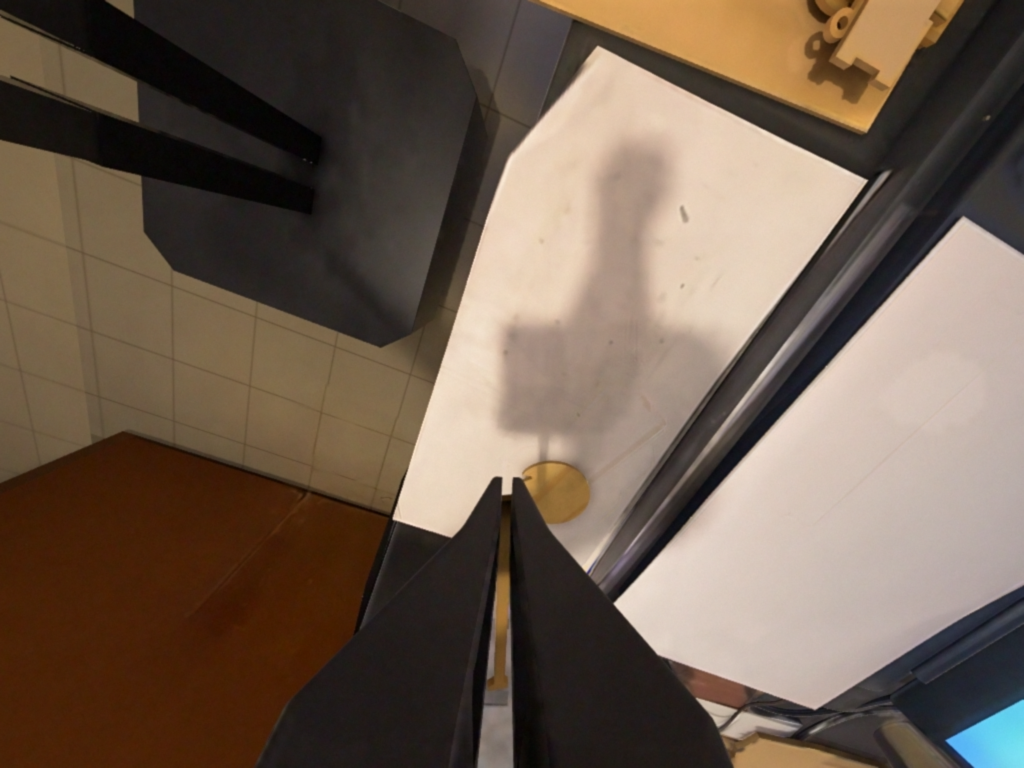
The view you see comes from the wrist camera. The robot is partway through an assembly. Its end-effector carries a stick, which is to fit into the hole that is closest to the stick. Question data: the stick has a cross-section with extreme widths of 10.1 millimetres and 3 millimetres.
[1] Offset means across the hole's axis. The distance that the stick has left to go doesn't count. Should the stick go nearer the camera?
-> No
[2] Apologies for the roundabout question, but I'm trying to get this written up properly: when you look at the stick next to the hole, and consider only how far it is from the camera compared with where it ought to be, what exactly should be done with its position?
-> Move it farther from the camera
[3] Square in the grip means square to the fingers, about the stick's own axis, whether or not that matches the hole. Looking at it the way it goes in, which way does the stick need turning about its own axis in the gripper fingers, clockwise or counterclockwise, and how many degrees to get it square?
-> 10° clockwise
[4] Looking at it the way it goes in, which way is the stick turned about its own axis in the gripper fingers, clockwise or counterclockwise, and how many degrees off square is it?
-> 10° counterclockwise
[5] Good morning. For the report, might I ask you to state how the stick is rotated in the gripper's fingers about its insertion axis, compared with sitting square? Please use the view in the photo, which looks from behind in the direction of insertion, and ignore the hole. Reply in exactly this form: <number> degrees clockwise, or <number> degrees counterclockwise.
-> 10 degrees counterclockwise
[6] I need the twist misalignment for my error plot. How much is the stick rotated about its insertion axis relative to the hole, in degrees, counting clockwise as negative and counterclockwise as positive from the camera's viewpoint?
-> 9°
